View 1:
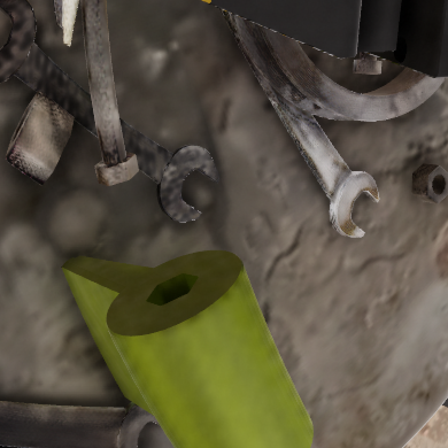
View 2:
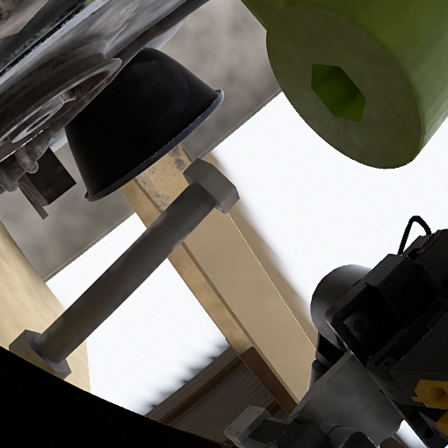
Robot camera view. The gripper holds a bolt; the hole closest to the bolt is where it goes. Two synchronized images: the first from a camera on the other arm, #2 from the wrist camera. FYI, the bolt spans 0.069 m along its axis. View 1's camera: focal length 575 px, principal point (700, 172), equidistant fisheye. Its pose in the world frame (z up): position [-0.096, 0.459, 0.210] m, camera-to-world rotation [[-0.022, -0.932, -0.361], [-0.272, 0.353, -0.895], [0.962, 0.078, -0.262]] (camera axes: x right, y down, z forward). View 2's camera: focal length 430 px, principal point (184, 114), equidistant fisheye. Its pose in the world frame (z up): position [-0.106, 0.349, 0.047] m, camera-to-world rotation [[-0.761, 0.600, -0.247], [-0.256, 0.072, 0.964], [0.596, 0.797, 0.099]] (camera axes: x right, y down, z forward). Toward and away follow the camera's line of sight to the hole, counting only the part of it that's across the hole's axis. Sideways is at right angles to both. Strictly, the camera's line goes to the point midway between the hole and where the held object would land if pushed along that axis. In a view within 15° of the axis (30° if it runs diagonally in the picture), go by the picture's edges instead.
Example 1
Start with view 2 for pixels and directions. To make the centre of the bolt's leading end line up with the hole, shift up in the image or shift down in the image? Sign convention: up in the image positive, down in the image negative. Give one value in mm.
-3
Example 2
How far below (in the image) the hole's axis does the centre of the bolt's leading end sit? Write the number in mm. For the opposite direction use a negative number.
-3
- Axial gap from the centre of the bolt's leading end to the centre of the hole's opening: 29 mm
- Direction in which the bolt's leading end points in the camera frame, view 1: [-0.10, 0.93, 0.36]
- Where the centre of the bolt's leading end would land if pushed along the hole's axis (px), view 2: (322, 85)
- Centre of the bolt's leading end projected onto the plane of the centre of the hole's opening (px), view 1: (159, 292)
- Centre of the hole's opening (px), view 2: (337, 92)
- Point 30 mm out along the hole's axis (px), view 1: (130, 168)
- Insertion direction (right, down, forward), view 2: [0.76, -0.60, 0.25]
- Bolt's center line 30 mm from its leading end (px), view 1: (96, 41)
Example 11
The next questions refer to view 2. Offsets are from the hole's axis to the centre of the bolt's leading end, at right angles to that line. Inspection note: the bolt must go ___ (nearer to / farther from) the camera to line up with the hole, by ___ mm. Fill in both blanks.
Nearer to, 2 mm
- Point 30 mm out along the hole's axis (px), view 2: (227, 192)
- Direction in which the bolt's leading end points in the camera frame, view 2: [0.68, -0.68, 0.27]
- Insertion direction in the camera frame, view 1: [0.02, 0.93, 0.36]
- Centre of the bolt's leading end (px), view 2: (218, 178)
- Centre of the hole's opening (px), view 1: (172, 288)
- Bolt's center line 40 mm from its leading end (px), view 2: (64, 335)
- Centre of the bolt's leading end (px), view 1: (118, 176)
